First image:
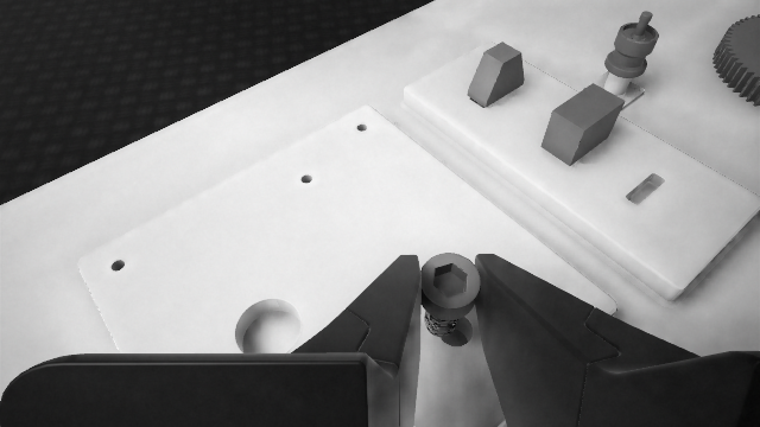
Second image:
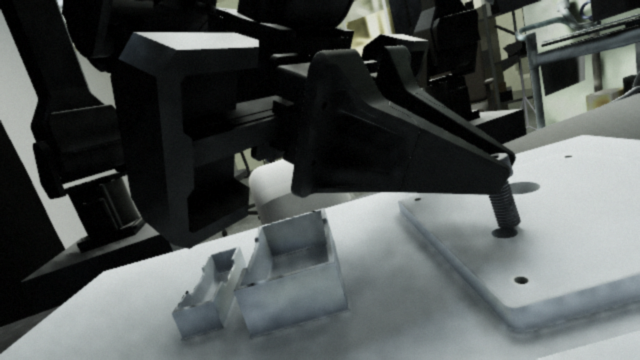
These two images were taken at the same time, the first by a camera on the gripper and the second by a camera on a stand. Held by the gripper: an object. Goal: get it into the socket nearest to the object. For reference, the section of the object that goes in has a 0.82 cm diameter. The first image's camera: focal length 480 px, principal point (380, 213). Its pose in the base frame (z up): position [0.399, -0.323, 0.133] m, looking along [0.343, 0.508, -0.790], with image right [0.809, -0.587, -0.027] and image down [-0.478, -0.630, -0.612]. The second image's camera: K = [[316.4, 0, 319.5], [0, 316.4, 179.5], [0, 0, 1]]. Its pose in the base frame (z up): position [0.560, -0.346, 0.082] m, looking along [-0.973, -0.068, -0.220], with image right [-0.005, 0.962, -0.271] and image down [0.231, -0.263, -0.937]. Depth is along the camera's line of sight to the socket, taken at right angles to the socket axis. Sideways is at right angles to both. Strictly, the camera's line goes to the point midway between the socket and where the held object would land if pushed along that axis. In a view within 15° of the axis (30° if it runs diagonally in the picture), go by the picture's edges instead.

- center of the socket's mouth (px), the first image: (455, 329)
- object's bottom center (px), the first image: (440, 321)
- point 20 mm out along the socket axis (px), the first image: (463, 292)
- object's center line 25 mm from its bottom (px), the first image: (448, 284)
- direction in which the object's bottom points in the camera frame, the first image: [0.03, 0.51, 0.86]
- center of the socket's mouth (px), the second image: (504, 232)
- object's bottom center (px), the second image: (509, 223)
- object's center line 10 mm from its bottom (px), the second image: (502, 201)
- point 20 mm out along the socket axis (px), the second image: (496, 185)
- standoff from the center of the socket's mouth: 1.9 mm
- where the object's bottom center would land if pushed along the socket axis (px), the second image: (510, 228)
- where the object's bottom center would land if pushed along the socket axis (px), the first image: (439, 324)
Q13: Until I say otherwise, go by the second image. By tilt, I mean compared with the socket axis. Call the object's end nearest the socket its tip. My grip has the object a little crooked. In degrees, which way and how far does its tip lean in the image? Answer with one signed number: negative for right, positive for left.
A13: -7°
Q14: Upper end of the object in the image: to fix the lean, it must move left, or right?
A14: right
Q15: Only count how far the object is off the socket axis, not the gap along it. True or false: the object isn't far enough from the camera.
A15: False
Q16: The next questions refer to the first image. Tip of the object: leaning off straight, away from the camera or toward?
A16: Away
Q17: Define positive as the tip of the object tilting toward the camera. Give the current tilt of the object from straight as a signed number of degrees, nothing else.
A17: -7
